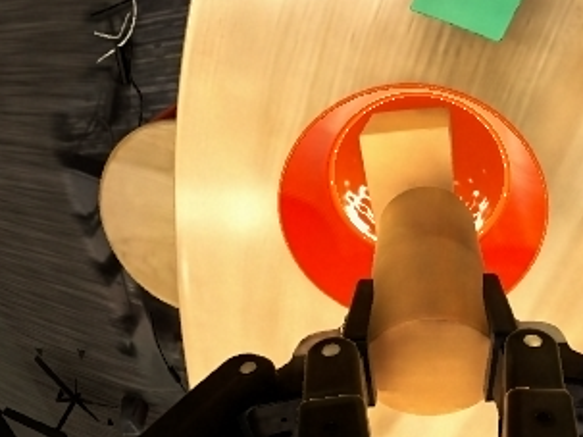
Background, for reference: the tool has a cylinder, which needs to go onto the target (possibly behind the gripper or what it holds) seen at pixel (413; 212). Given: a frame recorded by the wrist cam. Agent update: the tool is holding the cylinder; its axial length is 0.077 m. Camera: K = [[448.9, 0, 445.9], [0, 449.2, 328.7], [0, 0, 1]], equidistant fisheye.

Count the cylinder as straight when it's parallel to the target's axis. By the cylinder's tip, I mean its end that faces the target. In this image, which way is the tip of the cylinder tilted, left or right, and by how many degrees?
Left, 4 degrees
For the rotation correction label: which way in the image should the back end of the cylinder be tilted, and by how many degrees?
Left, 4°
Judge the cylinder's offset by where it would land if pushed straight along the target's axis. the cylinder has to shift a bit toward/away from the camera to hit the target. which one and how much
away, 5 mm
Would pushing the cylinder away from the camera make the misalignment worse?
No
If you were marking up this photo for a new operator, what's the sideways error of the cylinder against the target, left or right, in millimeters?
Right, 7 mm
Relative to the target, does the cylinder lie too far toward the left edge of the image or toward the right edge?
It lies too far toward the right edge.
